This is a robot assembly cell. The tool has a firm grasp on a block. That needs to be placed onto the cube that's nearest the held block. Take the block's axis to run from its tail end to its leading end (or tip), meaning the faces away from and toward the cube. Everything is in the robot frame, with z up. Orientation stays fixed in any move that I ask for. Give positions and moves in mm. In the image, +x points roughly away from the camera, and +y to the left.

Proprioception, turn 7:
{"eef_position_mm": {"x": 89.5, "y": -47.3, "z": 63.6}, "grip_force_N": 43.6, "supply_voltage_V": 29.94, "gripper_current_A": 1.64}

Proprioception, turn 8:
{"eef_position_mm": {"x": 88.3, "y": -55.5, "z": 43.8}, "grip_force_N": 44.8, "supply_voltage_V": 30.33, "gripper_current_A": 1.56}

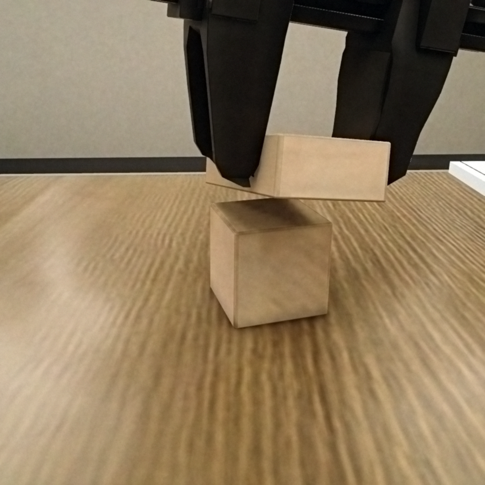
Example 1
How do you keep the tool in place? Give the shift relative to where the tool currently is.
{"x": 0.0, "y": 0.0, "z": 0.0}
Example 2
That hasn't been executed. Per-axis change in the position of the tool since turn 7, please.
{"x": -1.2, "y": -8.2, "z": -19.8}
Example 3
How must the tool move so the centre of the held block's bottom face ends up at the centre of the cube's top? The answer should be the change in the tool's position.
{"x": 8.7, "y": 3.4, "z": -8.7}
